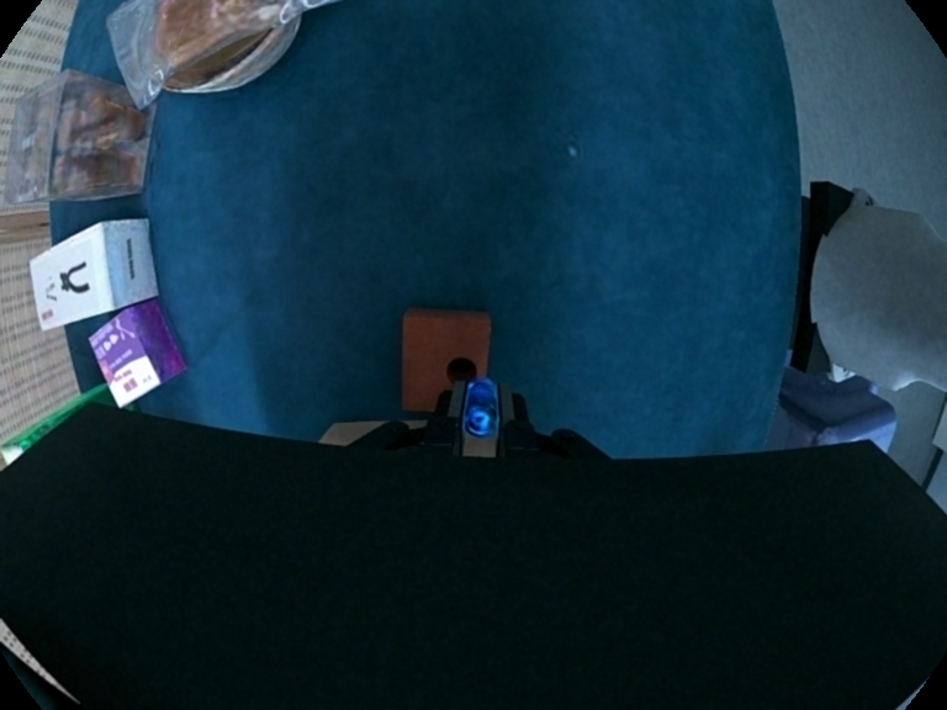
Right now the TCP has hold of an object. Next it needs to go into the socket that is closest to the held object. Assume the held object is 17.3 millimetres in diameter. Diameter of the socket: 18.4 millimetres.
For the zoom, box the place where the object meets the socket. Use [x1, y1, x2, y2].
[410, 300, 540, 430]
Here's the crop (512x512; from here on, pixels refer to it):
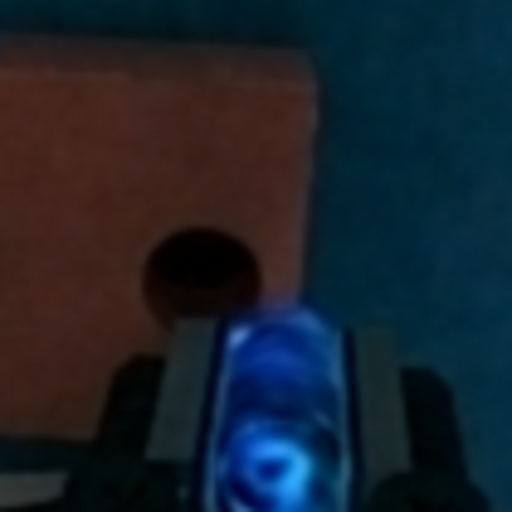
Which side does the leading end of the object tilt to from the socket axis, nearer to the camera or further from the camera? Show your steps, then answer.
If it were straight, the object would be seen about 24° from end-on
It's seen about 20° from end-on
Its tail end leans 24 - 20 = 4° nearer to the camera, so its leading end points further from the camera
Final answer: further
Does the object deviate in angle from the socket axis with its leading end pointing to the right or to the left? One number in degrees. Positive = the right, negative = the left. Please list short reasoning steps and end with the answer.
Leading end at (282,362)
30 mm back along its center line: (279,448)
If it were straight, that would be at (297,461)
The difference has a component of 16.6 px to the left
At about 8.38 px/mm, that's 16.6 / 8.38 = 2.0 mm
Its tail end leans asin(2.0 / 30) = 4° that way, so its leading end points to the right
Final answer: 4
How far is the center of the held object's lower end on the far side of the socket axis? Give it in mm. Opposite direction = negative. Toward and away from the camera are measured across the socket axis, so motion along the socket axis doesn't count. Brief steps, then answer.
Leading end at (282,362), socket at (201,284)
Gap along the axis ≈ 25.2 mm
Pushed straight in, it lands at (273,297)
Its miss has a component of 19.3 px further from the camera
Scale that way ≈ 6.06 px/mm
Offset = 19.3 / 6.06 = 3.2 mm
Final answer: 3.2
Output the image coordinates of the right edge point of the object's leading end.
(345,359)
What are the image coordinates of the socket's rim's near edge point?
(196,227)
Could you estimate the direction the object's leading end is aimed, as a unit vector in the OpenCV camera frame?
[0.04, -0.25, 0.97]
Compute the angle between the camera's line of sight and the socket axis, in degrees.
21°
